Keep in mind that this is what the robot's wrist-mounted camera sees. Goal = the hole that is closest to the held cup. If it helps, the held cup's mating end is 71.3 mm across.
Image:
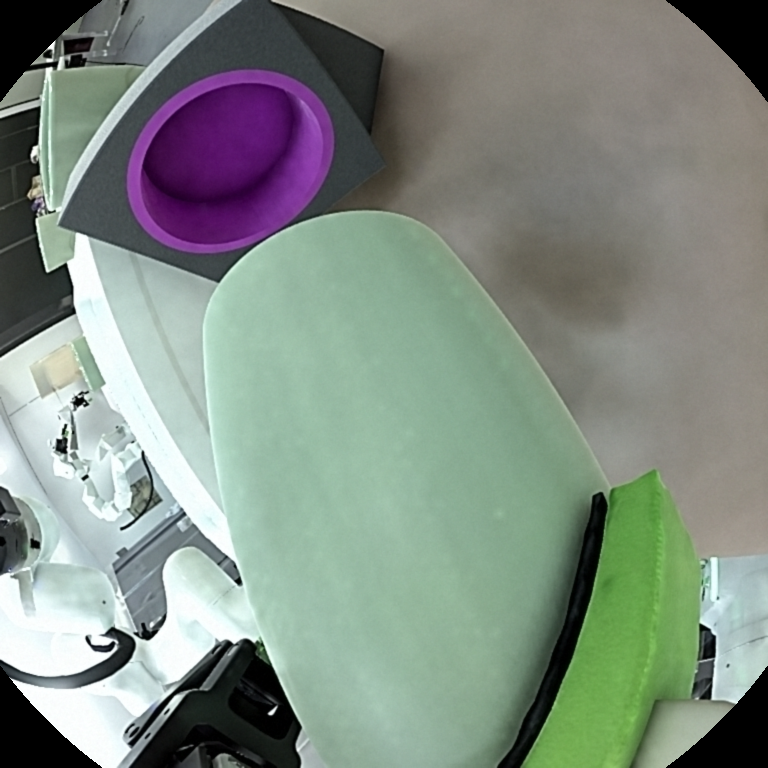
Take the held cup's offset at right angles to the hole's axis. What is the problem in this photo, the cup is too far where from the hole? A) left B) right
B
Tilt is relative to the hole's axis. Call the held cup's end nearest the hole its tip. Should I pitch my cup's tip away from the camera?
No.
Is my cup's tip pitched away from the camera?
Yes.
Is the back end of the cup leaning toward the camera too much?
Yes
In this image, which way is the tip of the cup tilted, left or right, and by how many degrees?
Right, 7 degrees
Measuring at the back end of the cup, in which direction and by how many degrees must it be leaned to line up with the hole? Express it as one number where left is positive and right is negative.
-7°
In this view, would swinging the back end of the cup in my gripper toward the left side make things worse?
Yes
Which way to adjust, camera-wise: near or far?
Near.
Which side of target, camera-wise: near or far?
Far.
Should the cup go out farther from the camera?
No
